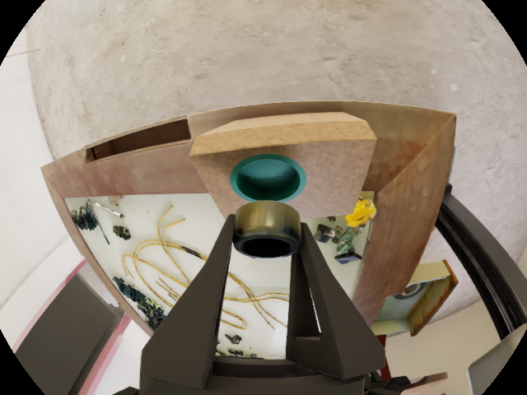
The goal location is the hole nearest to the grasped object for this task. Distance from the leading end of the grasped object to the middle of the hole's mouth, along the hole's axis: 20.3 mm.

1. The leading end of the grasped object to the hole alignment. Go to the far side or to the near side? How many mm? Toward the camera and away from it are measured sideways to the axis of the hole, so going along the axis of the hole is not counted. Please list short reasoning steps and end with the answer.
Leading end at [267, 218], hole at [268, 182]
Gap along the axis ≈ 20.3 mm
Pushed straight in, it lands at [267, 188]
Its miss has a component of 6.0 px to the far side
Scale that way ≈ 1.1 px/mm
Offset = 6.0 / 1.1 = 5.5 mm
So: 5.5 mm to the near side
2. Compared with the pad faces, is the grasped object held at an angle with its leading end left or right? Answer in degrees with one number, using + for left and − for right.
0
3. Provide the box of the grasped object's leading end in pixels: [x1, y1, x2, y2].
[234, 199, 300, 232]
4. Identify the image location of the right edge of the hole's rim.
[300, 183]
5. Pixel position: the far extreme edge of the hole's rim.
[267, 201]
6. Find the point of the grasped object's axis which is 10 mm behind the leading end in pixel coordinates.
[266, 234]
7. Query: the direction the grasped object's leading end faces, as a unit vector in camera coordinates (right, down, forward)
[0.04, -0.80, 0.59]
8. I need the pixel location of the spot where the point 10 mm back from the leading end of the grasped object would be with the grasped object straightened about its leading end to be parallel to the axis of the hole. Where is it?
[267, 234]
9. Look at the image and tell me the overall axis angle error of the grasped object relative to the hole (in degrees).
1
